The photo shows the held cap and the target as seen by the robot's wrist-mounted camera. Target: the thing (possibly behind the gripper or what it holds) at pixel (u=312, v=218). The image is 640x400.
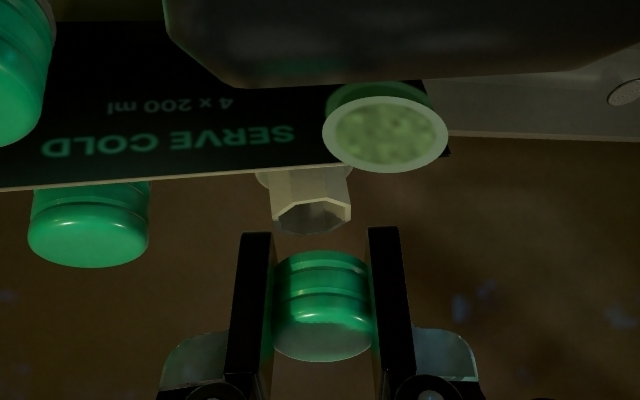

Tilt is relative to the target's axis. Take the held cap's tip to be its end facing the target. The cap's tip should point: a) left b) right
a

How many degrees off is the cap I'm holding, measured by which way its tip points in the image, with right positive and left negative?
6°

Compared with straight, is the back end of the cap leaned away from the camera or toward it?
Toward the camera

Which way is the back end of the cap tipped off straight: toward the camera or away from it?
The back end is tipped toward the camera.

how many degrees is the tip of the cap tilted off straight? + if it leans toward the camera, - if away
-13°

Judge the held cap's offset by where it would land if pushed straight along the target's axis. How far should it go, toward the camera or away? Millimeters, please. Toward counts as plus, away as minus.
+9.4 mm

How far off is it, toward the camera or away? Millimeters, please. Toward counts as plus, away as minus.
-9.4 mm

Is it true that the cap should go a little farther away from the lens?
No
